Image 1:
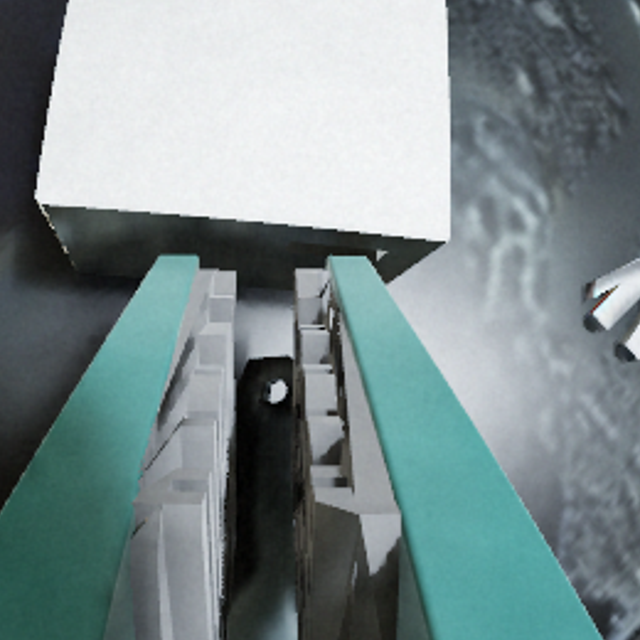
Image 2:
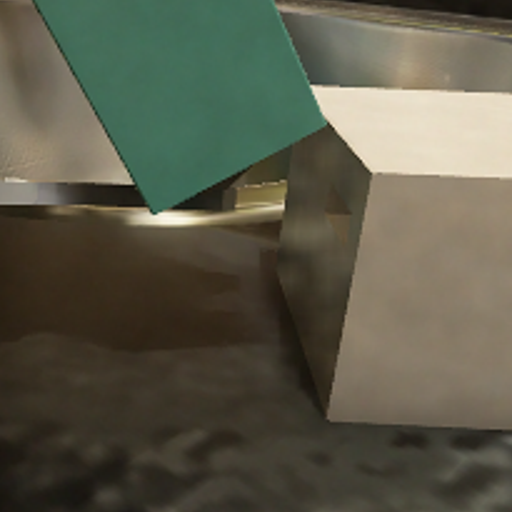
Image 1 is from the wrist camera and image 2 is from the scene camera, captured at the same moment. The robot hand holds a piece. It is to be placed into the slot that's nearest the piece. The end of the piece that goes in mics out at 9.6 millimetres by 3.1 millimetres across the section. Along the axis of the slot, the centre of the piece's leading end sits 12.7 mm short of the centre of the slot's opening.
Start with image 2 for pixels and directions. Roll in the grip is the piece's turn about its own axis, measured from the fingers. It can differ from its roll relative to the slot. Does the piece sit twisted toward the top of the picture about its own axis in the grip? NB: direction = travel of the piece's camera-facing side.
Yes

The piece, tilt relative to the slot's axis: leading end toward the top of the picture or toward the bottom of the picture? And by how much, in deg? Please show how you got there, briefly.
Leading end at [234, 199]
30 mm back along its center line: [21, 191]
If it were straight, that would be at [21, 190]
The difference has a component of 1.1 px toward the bottom of the picture
At about 7.12 px/mm, that's 1.1 / 7.12 = 0.2 mm
Its back end leans asin(0.2 / 30) = 0° that way
Answer: 0°

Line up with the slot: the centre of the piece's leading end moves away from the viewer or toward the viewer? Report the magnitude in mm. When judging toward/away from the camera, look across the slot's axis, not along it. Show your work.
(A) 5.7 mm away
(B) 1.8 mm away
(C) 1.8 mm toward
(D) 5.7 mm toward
Image 2: leading end at [234, 199], slot at [337, 212]
Image 1: leading end at [278, 356], slot at [335, 251]
Let g be the gap along the axis, d the offset away from image 2's camera, and s the offset downward in image 2
s ≈ -1.2 mm
In image 2 it looks 13.8 mm out along the axis: 0.96 g + 0.26 d = 13.8
In image 1 it looks -5.8 mm across the axis (right is positive): -0.98 d + 0.17 s = -5.8
Solving: g = 12.8 mm, d = 5.7 mm
Answer: D

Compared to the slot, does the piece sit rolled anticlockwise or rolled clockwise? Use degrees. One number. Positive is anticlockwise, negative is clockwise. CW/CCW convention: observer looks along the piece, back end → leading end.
19

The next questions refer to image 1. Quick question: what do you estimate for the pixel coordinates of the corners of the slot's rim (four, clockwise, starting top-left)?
[290, 241], [387, 251], [376, 261], [283, 251]

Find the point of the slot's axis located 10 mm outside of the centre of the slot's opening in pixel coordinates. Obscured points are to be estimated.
[330, 335]

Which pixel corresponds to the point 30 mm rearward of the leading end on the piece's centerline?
[261, 614]

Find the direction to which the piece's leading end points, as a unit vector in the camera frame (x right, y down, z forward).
[0.07, -0.99, 0.13]

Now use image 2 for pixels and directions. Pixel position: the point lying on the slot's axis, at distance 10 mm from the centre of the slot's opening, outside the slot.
[260, 209]

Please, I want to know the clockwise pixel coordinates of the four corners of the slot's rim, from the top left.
[330, 180], [351, 212], [344, 248], [324, 213]

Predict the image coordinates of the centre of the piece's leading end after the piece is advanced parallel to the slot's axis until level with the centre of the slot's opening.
[326, 203]

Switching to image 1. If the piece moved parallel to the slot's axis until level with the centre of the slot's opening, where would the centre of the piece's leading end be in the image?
[285, 248]
